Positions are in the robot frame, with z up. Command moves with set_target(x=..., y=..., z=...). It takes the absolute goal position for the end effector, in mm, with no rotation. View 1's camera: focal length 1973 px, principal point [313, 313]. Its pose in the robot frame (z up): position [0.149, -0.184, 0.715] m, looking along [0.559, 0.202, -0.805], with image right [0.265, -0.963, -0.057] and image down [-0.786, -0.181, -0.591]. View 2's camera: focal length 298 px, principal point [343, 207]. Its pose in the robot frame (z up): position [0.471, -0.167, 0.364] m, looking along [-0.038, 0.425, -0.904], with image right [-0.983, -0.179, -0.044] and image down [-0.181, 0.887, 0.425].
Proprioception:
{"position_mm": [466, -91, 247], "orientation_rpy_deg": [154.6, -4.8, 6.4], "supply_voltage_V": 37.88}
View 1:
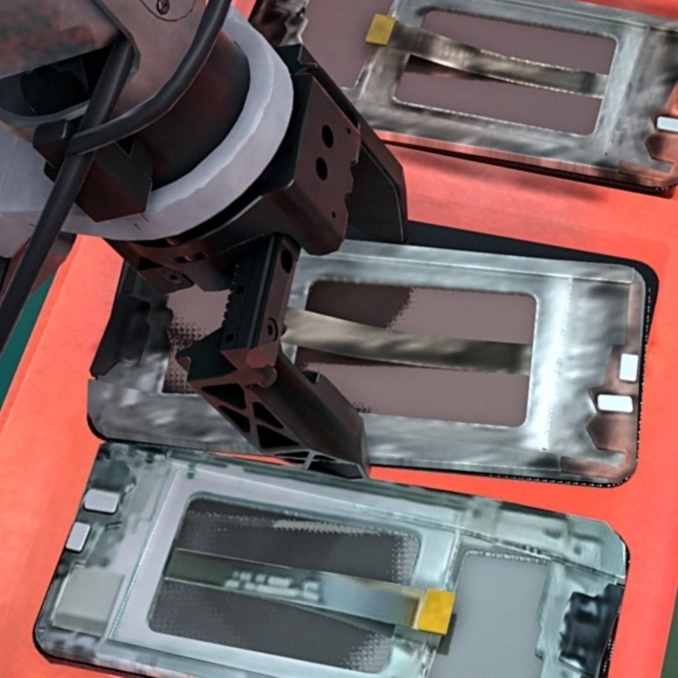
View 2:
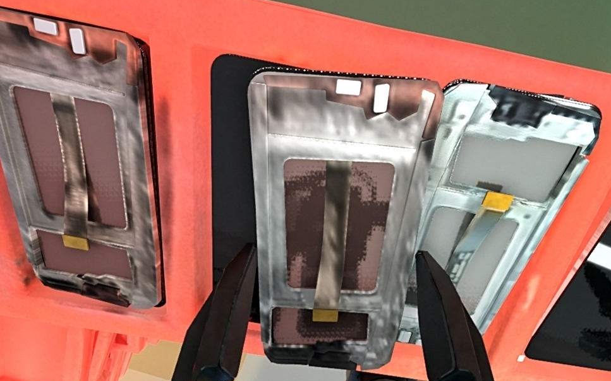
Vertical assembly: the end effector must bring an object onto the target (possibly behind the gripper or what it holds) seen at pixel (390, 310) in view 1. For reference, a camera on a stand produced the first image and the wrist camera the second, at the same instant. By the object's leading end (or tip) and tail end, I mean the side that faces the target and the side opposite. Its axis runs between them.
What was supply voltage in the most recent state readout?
37.88 V
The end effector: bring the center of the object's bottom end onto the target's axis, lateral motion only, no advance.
set_target(x=500, y=-88, z=247)
